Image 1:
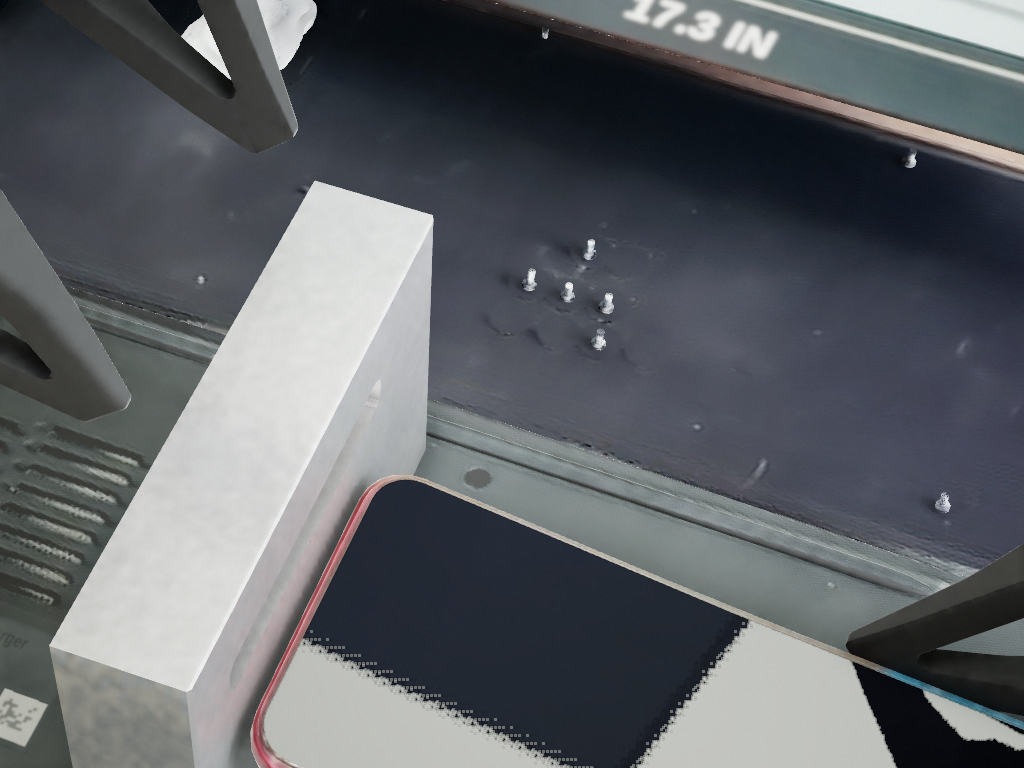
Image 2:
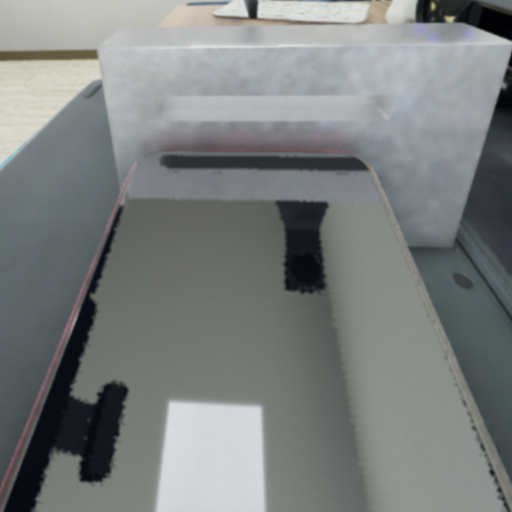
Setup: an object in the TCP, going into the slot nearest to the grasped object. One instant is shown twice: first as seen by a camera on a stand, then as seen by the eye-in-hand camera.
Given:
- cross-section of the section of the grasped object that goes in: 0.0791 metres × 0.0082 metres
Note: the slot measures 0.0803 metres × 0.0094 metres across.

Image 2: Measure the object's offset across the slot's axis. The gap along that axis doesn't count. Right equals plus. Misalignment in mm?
-9.0 mm
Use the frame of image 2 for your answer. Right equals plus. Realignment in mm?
9.0 mm
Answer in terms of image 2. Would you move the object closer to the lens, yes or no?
Yes
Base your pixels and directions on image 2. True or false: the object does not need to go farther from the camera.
True
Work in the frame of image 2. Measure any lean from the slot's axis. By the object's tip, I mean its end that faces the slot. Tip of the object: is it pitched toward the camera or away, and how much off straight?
Toward, 8°
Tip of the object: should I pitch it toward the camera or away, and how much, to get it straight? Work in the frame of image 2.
Away, 8°
